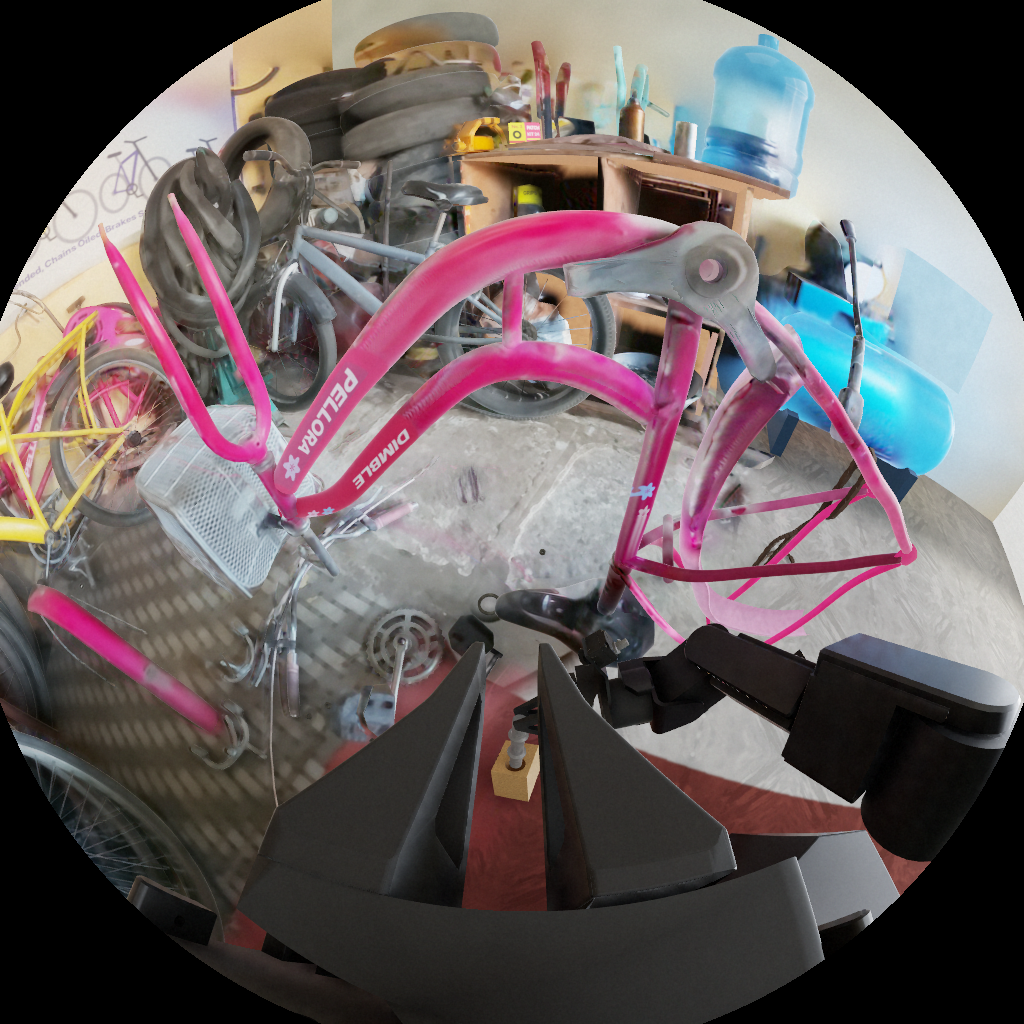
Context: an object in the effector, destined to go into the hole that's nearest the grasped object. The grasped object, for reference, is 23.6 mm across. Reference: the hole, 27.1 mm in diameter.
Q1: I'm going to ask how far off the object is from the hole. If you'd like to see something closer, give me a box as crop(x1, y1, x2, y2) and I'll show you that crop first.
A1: crop(460, 700, 560, 800)
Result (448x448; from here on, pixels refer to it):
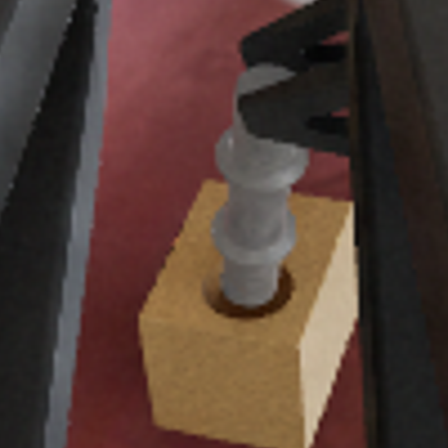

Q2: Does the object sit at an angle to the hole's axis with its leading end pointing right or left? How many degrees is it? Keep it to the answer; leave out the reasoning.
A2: 5° left

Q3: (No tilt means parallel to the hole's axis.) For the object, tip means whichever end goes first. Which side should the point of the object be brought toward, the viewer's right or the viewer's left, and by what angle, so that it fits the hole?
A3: The viewer's right, 5°

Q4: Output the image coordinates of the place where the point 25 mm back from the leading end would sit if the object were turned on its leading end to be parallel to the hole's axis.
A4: (243, 229)

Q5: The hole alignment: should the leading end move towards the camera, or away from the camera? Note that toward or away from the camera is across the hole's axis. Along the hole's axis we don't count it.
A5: away

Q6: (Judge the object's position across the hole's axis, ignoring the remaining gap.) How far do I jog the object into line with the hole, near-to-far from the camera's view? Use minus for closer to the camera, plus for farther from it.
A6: +4.0 mm

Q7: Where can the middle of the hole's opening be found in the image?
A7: (247, 287)

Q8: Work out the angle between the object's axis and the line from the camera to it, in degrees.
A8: 29

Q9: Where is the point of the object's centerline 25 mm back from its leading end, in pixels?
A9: (252, 244)

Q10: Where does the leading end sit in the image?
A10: (248, 284)

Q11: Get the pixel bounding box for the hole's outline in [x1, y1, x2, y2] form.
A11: [201, 255, 293, 320]

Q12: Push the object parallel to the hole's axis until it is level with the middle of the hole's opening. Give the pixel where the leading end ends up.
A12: (249, 296)

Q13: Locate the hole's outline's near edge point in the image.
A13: (250, 320)

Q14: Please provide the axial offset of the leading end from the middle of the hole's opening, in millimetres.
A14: 5.7

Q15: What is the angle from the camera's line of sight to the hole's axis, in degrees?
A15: 41

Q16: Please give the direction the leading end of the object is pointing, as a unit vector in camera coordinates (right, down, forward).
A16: [-0.04, 0.92, 0.39]

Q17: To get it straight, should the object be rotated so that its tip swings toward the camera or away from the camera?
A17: Toward the camera

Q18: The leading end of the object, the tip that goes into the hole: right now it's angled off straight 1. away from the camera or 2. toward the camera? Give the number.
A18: 1
